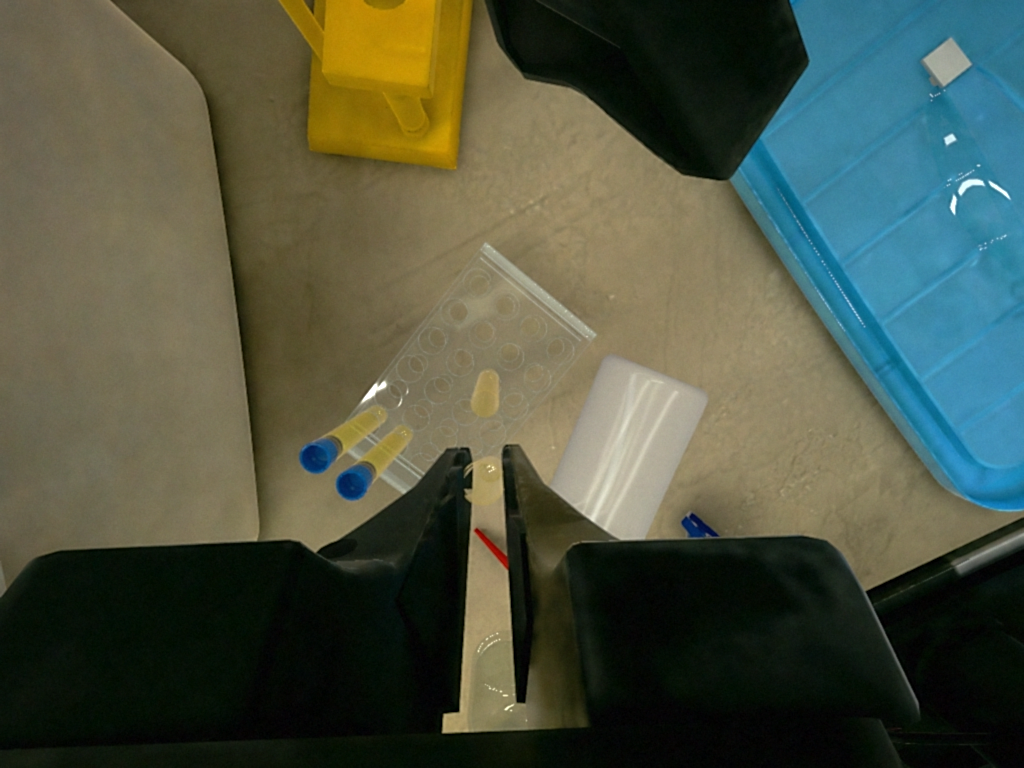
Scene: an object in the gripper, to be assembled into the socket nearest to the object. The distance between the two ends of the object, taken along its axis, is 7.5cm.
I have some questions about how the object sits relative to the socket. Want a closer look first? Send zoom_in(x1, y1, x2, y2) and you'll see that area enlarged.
zoom_in(410, 400, 570, 560)
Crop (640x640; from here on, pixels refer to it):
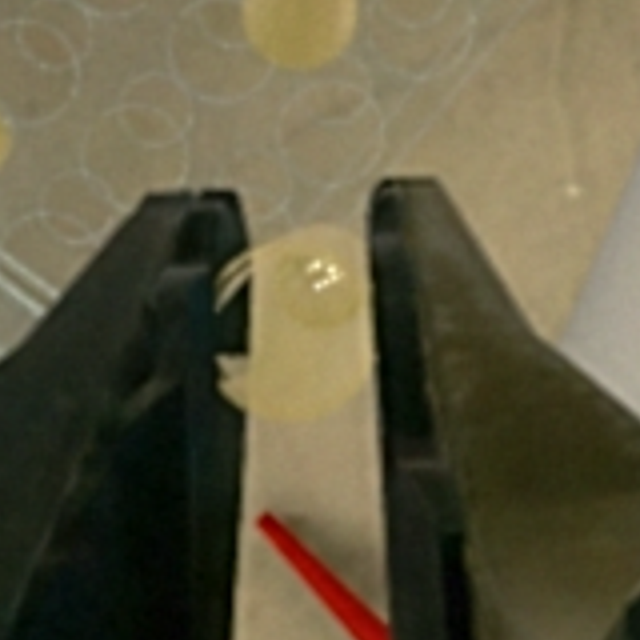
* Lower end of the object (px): (323, 278)
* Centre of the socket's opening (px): (330, 134)
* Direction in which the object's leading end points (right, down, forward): [-0.01, 0.13, 0.99]
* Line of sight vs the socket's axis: 14°
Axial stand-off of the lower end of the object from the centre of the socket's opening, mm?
Hard to tell from nearly end-on: about 41 to 68 mm. A look from the side would settle it.
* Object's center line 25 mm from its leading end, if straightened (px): (318, 364)
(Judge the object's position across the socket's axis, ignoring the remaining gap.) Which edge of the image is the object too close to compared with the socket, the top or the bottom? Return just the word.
bottom
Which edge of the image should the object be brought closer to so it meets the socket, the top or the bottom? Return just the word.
top
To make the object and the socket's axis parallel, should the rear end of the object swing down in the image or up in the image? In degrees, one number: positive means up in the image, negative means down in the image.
-16
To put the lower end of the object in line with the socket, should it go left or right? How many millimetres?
0.0 mm
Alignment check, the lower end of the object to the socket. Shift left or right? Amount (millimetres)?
0.0 mm
